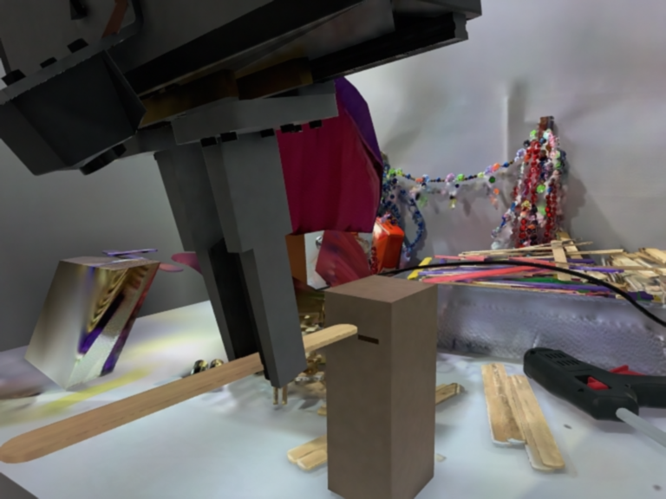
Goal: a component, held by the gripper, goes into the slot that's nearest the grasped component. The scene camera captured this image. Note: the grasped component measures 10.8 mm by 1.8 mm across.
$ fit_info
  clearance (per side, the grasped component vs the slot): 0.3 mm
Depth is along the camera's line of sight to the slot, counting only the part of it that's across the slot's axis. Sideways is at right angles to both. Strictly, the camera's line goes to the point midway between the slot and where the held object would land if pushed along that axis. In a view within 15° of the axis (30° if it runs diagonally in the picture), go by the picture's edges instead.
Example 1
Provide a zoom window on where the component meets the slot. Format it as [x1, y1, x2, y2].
[300, 260, 440, 400]
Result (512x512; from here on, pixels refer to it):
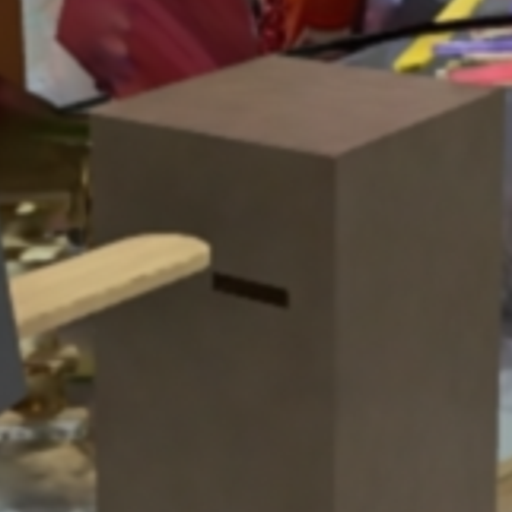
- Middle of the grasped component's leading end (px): (190, 243)
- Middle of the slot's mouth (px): (249, 289)
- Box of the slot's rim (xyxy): [212, 271, 288, 309]
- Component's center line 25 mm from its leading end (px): (46, 296)
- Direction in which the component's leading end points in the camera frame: [0.63, -0.09, 0.77]
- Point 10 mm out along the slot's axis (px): (201, 312)
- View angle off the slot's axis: 39°
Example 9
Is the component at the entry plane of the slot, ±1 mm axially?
No
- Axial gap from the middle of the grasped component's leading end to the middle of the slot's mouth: 15.8 mm
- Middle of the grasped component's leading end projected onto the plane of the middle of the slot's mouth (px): (267, 210)
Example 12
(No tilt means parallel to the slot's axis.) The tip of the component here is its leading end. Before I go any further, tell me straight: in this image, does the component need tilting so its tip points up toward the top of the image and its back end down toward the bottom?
Yes
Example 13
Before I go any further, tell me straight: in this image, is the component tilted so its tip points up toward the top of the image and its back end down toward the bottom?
No
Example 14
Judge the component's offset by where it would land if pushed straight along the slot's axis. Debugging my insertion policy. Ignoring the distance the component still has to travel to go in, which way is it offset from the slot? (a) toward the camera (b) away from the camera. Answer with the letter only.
a
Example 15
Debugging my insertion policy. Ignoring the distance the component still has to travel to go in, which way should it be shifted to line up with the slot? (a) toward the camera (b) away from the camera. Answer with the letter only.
b
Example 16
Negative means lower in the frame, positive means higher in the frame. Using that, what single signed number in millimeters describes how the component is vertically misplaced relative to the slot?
+7.8 mm
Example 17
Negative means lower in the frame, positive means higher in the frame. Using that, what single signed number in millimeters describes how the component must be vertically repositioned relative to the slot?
-7.8 mm
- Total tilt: 2°
